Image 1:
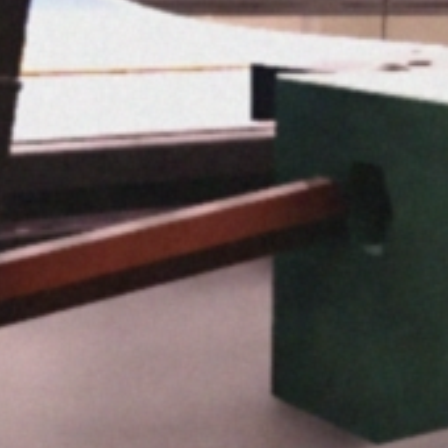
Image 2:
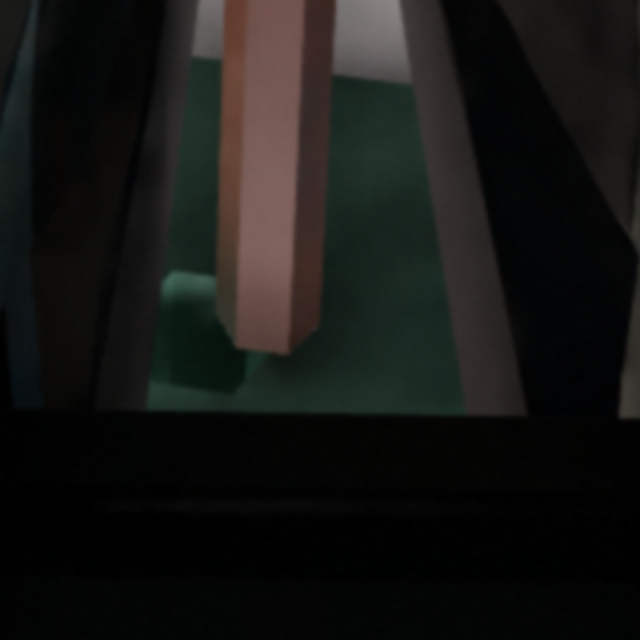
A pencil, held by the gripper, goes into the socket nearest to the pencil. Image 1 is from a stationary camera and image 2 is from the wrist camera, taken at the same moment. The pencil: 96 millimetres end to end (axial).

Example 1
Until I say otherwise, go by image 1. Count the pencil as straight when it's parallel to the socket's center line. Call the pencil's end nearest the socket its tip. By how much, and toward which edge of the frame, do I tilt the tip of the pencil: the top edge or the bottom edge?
8° toward the bottom edge
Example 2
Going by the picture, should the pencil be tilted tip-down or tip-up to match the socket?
tip-down
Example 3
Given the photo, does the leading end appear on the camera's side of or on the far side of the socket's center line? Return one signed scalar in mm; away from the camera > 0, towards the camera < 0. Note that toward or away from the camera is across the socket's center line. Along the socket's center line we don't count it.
+4
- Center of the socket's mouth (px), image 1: (366, 207)
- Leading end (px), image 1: (334, 205)
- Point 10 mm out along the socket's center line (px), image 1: (283, 214)
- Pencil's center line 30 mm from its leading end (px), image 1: (72, 271)
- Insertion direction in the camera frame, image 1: [0.80, -0.04, 0.60]
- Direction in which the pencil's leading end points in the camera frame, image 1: [0.78, -0.18, 0.59]
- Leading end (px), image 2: (266, 322)
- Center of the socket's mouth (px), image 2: (202, 331)
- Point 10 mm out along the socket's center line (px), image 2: (205, 230)
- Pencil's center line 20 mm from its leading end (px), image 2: (278, 81)
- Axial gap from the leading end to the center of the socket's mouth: 1 mm
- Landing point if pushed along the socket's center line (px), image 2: (266, 336)
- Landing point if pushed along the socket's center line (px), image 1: (345, 204)
